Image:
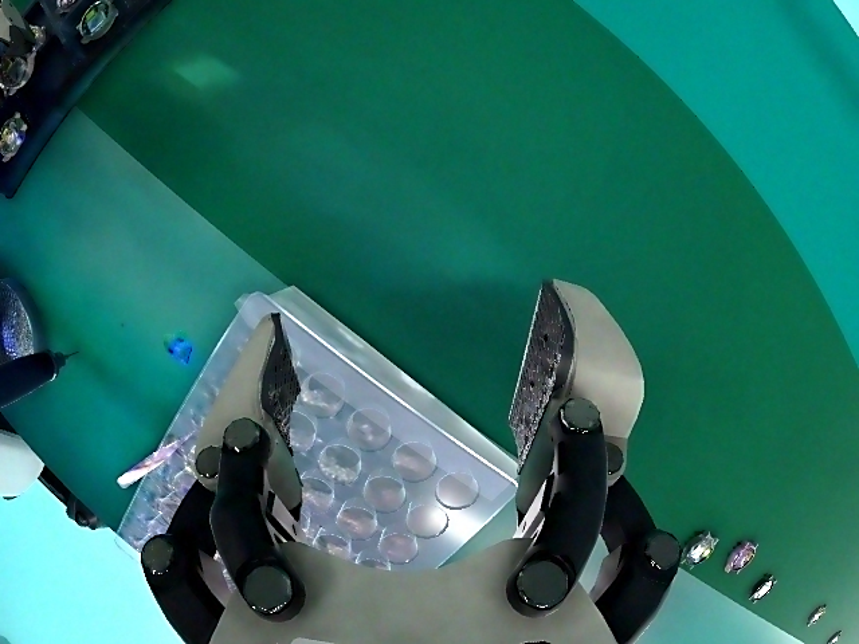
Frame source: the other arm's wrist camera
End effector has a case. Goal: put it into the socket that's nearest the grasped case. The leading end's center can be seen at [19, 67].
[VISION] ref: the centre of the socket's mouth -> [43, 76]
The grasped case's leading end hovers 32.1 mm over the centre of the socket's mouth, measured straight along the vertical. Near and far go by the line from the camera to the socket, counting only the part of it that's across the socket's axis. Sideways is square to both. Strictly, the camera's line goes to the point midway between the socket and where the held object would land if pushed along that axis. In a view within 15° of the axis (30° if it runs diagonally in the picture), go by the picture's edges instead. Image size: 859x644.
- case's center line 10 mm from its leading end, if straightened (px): [12, 64]

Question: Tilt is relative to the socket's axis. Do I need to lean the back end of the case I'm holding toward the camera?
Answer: No.

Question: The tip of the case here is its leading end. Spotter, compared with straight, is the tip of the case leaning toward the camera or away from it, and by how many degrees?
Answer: Away from the camera, 16.9°
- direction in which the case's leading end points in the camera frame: [-0.20, -0.45, 0.87]
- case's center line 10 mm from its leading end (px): [13, 66]
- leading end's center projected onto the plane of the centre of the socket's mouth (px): [43, 76]

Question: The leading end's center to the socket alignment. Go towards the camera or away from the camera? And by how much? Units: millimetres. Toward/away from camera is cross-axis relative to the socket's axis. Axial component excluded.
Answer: Hard to tell from this view: probably between 6 mm towards and 4 mm away. I'd look again from closer, or from another side.
